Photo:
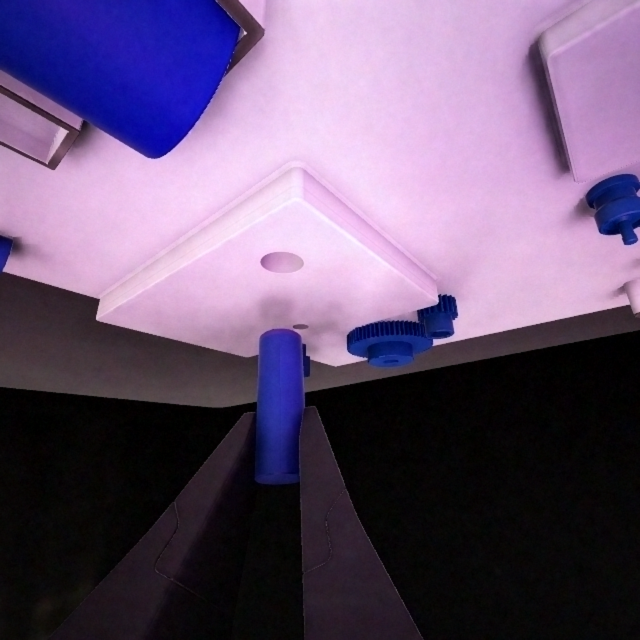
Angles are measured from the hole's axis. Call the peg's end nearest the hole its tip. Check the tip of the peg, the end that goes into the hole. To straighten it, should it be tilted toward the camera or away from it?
Toward the camera

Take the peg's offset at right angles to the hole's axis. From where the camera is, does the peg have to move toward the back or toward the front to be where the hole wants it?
front

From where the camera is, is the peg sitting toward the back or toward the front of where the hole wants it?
back
